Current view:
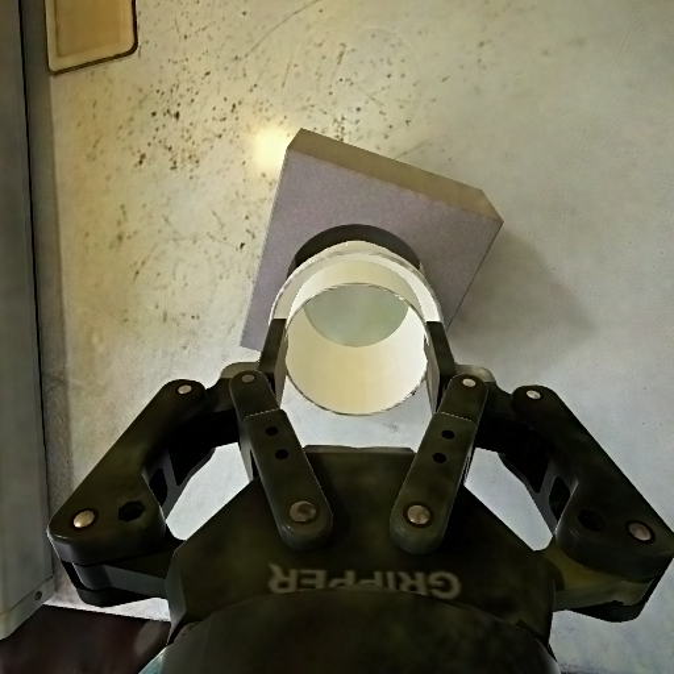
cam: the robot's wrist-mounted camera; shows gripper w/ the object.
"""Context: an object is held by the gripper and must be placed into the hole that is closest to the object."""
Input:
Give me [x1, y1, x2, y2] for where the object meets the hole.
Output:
[220, 110, 520, 410]
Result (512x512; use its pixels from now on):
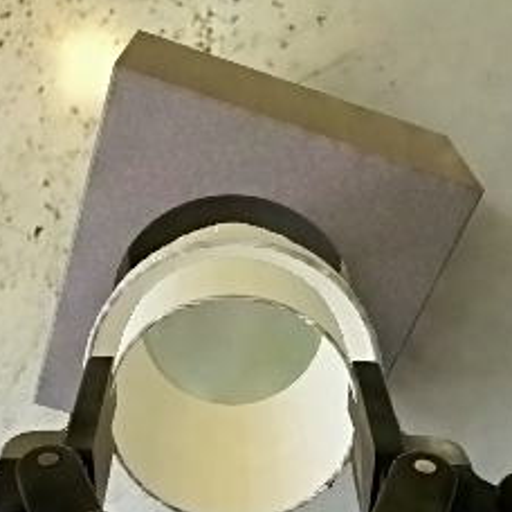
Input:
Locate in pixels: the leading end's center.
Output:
[232, 318]
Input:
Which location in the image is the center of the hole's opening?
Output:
[231, 311]
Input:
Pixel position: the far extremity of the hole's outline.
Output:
[225, 411]
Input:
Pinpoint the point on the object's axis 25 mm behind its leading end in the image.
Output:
[232, 350]
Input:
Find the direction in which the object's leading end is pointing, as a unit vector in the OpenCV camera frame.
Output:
[0.04, -0.42, 0.91]
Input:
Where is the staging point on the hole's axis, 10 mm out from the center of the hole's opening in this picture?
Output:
[230, 327]
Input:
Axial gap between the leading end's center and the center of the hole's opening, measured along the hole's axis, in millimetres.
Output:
5 mm
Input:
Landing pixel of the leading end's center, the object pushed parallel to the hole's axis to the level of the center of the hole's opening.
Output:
[232, 311]
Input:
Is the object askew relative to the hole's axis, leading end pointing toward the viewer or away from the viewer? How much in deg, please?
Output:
Away, 7.6 degrees
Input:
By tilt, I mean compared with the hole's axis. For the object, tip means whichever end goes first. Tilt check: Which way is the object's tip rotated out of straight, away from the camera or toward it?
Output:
The tip is rotated 7.6° away from the camera.
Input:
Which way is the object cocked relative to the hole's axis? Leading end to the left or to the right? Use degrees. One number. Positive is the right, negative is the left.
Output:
-1.1
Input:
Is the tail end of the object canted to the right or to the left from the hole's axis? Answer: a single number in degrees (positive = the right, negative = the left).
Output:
+1.1
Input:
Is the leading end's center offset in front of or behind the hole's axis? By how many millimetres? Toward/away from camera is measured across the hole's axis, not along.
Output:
0 mm
